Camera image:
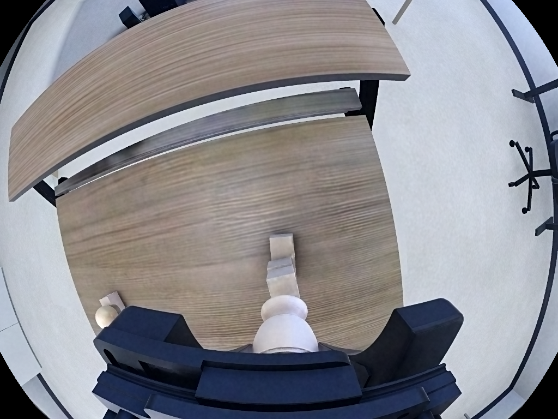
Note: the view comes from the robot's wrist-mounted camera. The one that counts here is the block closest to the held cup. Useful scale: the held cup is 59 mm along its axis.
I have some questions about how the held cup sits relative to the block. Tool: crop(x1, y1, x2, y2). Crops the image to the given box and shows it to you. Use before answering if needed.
crop(230, 250, 350, 370)
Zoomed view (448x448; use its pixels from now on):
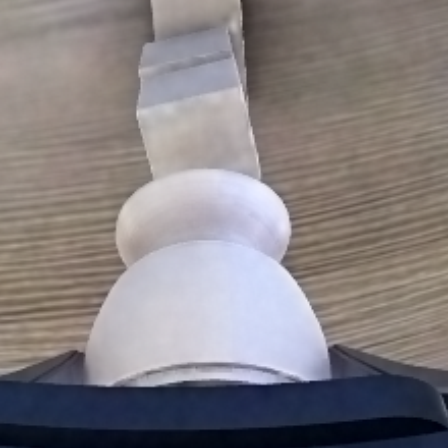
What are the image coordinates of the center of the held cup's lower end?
(203, 231)
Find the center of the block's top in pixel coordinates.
(199, 148)
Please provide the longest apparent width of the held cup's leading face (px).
173 px
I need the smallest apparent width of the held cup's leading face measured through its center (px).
120 px
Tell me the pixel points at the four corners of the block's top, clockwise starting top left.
(133, 111), (239, 87), (263, 182), (161, 205)
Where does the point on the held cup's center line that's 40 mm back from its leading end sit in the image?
(206, 363)
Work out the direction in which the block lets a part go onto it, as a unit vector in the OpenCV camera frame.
[0.00, -0.03, 1.00]
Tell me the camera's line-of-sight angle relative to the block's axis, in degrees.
23.1 degrees
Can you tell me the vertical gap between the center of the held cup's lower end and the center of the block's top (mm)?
34.3 mm
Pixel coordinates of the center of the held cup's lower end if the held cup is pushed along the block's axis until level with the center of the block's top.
(200, 172)
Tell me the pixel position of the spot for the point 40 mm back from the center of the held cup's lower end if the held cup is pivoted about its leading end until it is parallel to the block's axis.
(207, 327)
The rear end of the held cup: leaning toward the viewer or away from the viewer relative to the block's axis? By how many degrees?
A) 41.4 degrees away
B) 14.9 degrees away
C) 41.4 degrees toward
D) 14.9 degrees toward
B
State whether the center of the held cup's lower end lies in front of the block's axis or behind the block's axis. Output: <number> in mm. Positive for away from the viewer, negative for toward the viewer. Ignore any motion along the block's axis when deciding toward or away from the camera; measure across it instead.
7.4
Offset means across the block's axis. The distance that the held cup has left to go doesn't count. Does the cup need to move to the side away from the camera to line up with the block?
No
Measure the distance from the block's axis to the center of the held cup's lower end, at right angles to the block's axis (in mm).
7.4 mm
